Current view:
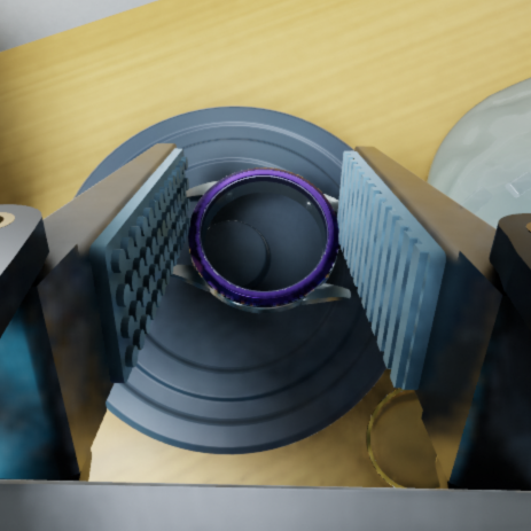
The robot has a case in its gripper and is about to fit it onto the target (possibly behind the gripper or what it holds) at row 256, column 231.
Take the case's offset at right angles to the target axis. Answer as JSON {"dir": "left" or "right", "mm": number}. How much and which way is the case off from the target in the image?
{"dir": "right", "mm": 9.6}
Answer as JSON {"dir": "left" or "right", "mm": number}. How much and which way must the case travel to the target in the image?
{"dir": "left", "mm": 9.6}
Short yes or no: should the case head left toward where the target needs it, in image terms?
Yes
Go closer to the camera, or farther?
Farther.
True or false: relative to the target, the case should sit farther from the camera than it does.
True
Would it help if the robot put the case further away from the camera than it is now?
Yes
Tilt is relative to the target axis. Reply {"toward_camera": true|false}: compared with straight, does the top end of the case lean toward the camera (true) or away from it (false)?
{"toward_camera": false}
